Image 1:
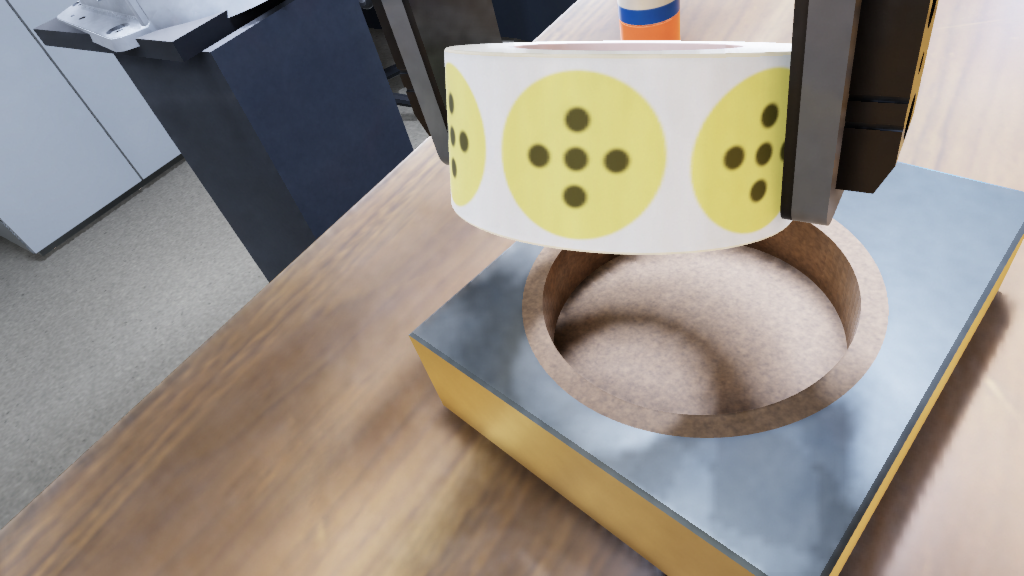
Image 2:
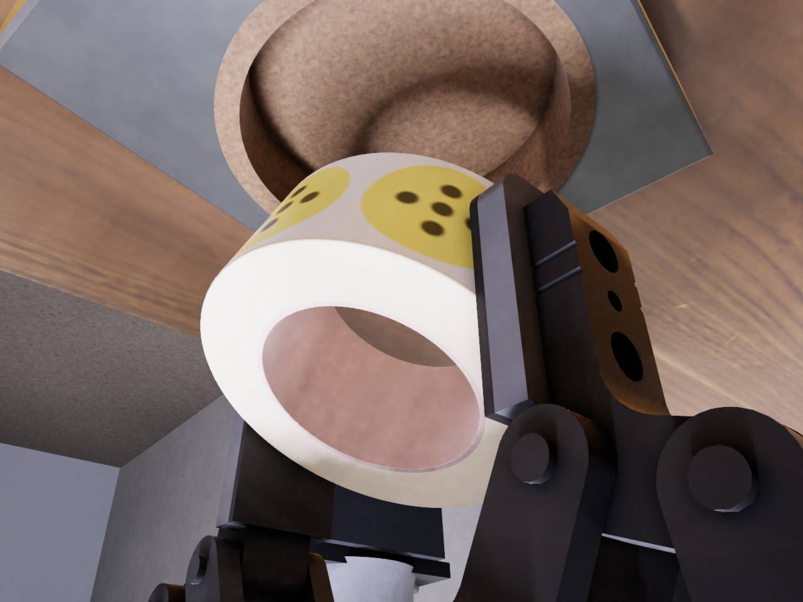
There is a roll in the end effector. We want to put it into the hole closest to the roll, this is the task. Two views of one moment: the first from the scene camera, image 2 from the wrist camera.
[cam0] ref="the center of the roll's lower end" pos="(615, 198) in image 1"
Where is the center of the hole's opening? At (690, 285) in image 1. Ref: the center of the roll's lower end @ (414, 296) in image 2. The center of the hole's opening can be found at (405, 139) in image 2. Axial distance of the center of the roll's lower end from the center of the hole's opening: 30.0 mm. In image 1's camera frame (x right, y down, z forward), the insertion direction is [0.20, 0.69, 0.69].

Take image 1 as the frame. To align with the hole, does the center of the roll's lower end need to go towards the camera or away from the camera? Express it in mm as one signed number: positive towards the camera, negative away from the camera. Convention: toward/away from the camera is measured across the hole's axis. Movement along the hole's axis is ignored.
-4.6
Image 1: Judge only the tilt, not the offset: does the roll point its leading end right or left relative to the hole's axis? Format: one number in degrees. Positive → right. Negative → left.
-7.7
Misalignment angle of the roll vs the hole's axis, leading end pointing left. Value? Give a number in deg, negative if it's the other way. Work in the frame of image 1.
7.7
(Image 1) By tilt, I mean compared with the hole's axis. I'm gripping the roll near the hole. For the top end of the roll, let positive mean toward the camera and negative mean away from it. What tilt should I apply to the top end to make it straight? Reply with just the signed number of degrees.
23.2
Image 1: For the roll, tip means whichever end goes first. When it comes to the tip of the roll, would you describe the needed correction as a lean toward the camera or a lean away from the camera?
Away
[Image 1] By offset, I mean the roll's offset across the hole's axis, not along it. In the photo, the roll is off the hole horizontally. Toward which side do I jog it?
The right side
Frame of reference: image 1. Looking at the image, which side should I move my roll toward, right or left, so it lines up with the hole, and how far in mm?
Right, 14.1 mm
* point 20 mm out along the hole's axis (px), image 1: (690, 217)
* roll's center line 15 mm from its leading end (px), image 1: (620, 119)
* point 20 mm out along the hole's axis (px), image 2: (409, 208)
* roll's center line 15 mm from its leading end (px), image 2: (390, 346)
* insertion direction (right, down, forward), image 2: [-0.03, -0.82, 0.57]
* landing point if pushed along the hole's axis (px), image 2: (408, 190)
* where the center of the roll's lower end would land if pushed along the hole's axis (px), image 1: (627, 303)
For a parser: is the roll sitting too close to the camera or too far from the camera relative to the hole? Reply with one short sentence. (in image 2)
It is too far from the camera.
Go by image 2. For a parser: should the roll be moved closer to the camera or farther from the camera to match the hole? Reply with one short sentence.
It should be moved closer to the camera.
